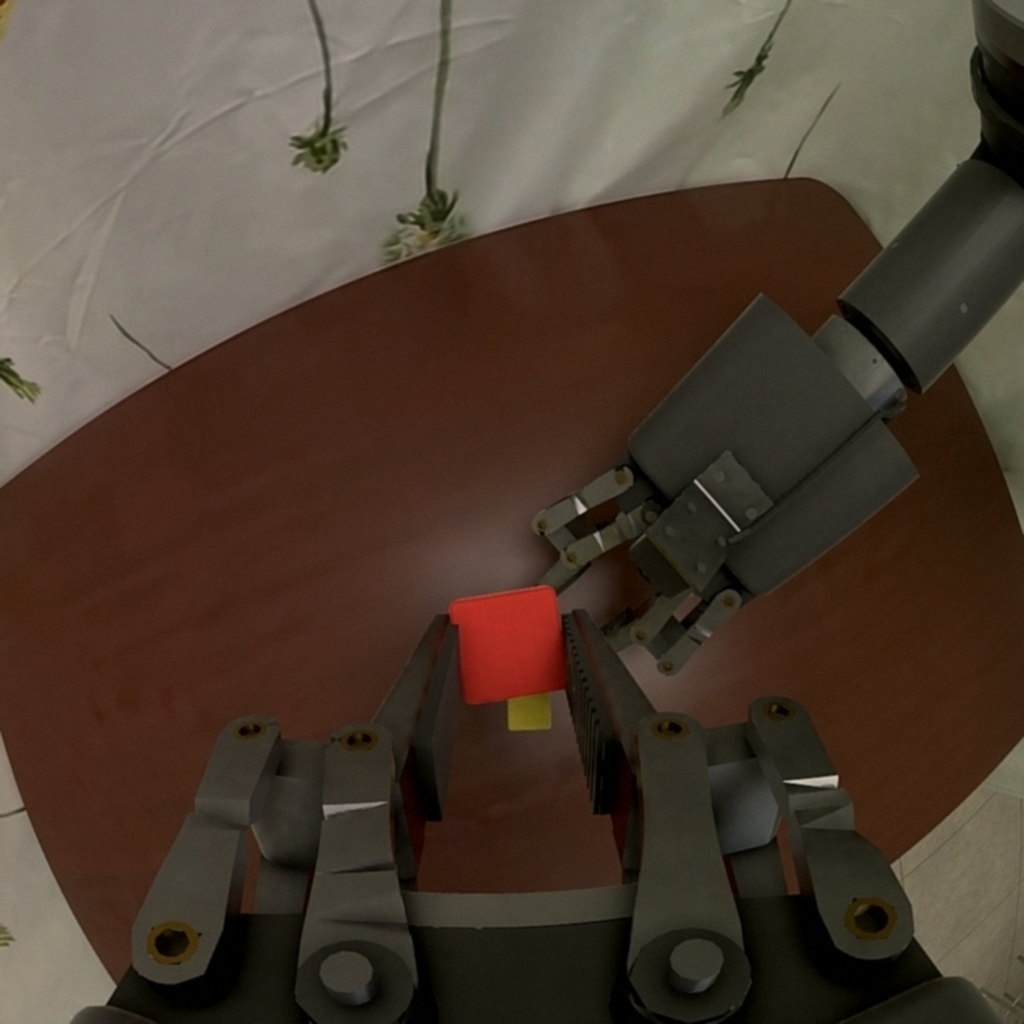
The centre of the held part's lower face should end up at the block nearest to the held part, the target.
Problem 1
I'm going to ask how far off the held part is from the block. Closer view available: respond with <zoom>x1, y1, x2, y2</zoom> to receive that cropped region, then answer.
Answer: <zoom>330, 490, 650, 810</zoom>
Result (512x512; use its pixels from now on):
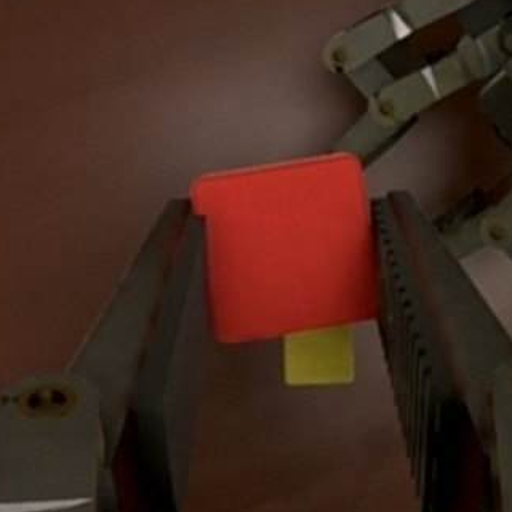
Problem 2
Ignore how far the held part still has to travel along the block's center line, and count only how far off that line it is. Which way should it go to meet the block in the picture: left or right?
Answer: Right
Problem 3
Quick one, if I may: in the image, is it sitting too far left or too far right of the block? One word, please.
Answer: left
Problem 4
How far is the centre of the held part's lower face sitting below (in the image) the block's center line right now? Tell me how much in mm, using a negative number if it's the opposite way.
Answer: -14.9
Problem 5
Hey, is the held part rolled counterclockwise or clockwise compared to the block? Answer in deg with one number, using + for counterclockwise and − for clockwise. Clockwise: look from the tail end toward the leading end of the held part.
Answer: 7
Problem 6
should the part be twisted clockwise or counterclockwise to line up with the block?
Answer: clockwise
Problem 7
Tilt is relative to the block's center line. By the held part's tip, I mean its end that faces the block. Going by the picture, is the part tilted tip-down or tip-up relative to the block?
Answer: tip-up
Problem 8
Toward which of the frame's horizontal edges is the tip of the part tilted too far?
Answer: Toward the top edge
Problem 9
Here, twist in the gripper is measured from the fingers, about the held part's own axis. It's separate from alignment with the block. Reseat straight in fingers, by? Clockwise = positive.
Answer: +7°
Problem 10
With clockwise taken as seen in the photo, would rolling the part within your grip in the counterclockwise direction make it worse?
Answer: Yes
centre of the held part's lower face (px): [287, 240]
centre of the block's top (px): [317, 315]
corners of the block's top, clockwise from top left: [280, 245], [350, 242], [354, 383], [285, 386]
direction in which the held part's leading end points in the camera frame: [0.00, 0.13, 0.99]
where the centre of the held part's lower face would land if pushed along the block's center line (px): [287, 239]
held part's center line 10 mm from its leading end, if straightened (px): [286, 244]
